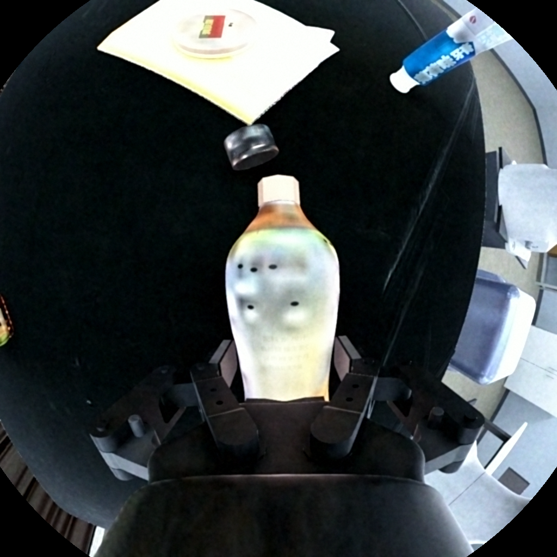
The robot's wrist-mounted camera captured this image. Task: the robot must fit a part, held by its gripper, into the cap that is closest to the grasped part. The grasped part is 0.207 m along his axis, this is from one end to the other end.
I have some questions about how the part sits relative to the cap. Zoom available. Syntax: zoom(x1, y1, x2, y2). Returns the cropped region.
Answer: zoom(180, 90, 410, 320)
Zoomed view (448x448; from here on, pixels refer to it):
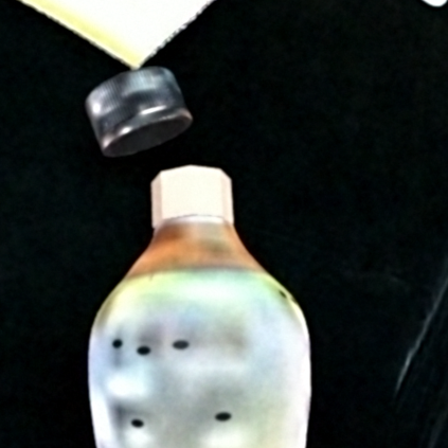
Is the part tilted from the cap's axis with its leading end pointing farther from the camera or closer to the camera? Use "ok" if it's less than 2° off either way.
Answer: Farther
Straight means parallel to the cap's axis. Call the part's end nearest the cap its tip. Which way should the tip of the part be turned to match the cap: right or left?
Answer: Left
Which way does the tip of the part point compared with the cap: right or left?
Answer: Right
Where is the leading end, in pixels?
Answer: [190, 180]
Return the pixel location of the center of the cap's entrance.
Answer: [147, 136]
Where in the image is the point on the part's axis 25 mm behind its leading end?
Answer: [194, 254]
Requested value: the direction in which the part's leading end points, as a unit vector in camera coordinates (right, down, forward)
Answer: [-0.04, -1.00, -0.06]
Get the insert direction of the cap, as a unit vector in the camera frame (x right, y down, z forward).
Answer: [-0.35, -0.90, -0.25]
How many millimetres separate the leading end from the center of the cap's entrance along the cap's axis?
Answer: 19.1 mm
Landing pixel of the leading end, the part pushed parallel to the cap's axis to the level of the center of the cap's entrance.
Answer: [170, 128]
